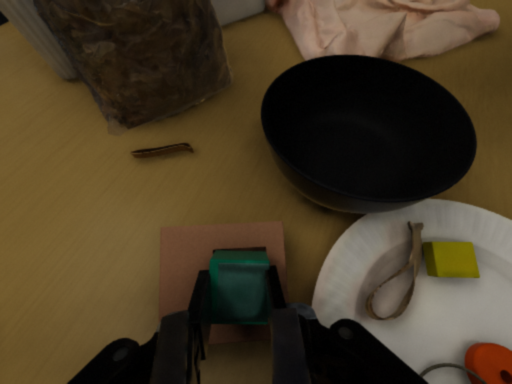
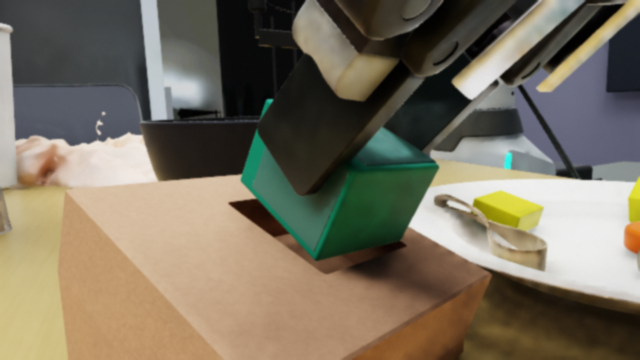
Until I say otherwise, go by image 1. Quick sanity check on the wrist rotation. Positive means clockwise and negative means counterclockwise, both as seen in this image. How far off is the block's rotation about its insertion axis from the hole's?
5°
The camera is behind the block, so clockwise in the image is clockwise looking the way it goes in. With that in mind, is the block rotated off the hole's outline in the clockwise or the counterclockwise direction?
It's rotated off in the clockwise direction.
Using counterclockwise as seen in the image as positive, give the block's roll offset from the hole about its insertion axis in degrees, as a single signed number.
-5
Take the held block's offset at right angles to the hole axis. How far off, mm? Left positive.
0.6 mm
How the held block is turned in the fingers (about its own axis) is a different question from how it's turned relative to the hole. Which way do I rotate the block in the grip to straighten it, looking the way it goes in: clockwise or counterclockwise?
counterclockwise
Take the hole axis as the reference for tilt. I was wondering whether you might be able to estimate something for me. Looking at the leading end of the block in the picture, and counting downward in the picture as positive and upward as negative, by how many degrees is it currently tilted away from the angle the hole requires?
-9°
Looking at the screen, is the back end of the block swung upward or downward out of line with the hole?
downward
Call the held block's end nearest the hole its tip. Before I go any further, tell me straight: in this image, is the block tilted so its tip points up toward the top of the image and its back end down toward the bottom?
Yes
